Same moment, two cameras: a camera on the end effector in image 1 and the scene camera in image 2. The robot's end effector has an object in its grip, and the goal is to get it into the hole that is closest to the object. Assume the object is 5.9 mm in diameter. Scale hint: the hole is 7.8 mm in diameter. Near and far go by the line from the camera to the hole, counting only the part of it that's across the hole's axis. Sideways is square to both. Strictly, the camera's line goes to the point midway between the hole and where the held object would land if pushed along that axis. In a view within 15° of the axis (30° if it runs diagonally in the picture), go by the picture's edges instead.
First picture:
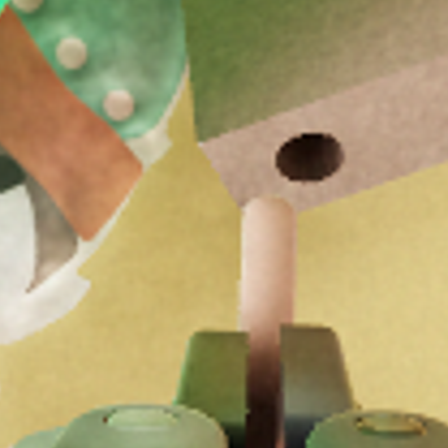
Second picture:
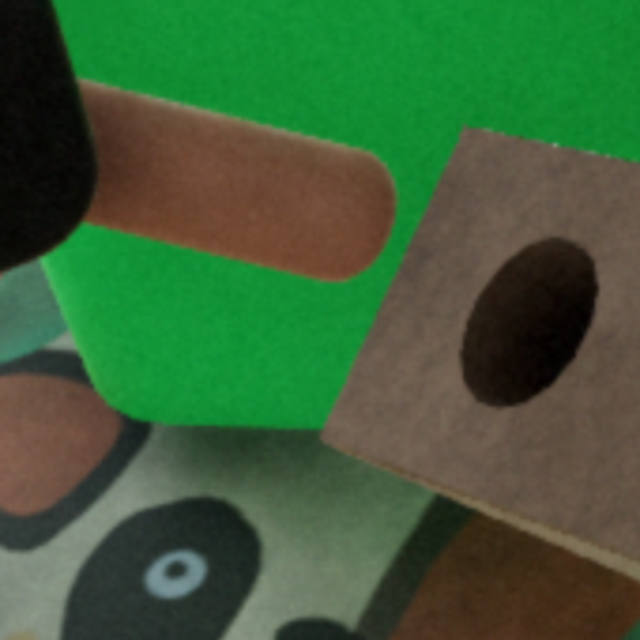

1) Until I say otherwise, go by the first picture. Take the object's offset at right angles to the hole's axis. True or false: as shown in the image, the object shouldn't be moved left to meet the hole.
True
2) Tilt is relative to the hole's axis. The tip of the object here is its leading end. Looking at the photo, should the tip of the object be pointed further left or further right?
It should be pointed further left.
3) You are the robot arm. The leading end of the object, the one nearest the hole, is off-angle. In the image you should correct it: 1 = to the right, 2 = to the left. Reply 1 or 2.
2
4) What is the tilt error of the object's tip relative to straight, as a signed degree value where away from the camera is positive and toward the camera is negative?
-11.9°
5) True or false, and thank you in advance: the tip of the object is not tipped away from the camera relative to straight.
True
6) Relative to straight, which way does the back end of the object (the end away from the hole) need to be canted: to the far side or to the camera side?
Camera side
